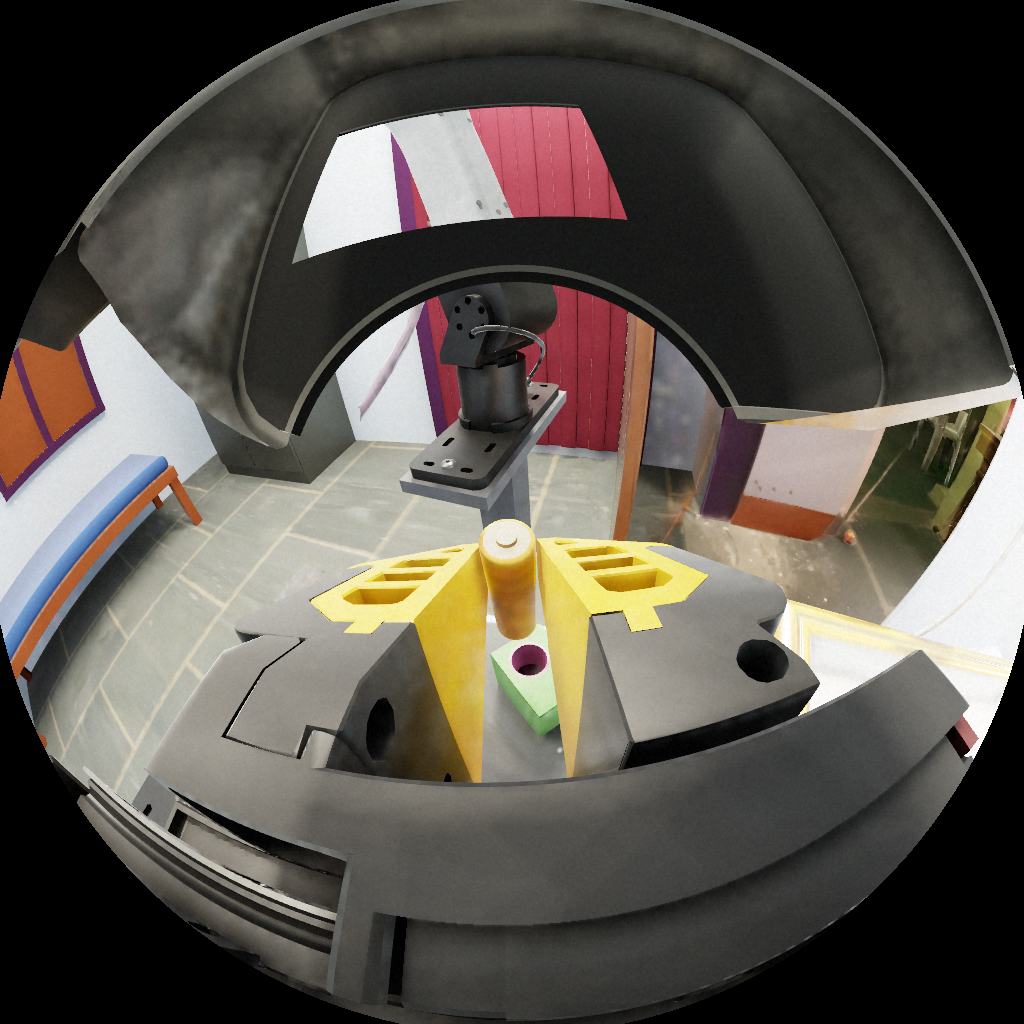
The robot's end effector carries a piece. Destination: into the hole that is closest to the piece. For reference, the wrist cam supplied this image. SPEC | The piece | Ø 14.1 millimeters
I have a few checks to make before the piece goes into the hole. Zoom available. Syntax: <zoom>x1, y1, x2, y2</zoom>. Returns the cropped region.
<zoom>360, 480, 590, 710</zoom>
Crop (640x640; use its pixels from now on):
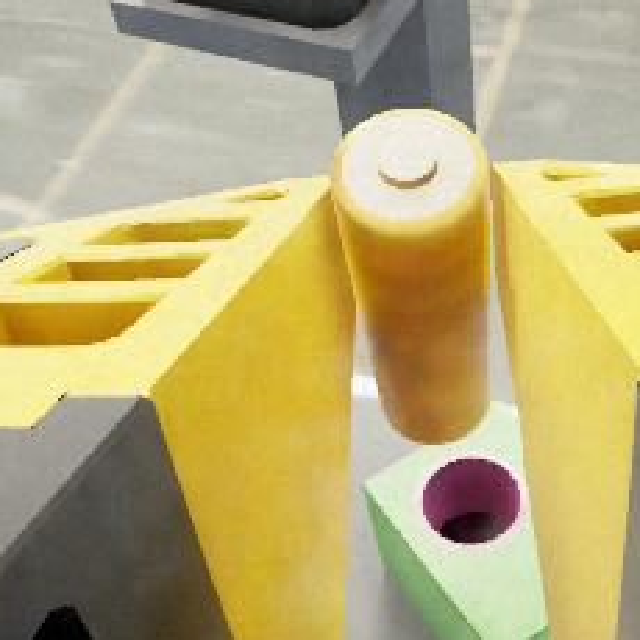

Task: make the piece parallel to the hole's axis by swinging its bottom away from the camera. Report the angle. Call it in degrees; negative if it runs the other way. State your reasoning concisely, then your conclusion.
Bottom at [436, 397]
50 mm back along its center line: [406, 158]
If it were straight, that would be at [403, 106]
The difference has a component of 48.8 px towards the camera
At about 7.57 px/mm, that's 48.8 / 7.57 = 6.4 mm
Its top leans asin(6.4 / 50) = 7° that way, so its bottom points away from the camera
=> -7

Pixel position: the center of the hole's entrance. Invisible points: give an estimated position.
[471, 500]

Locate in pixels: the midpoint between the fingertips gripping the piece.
[415, 220]

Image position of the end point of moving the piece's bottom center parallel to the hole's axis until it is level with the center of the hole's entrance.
[447, 500]

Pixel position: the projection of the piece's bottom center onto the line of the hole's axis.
[464, 397]
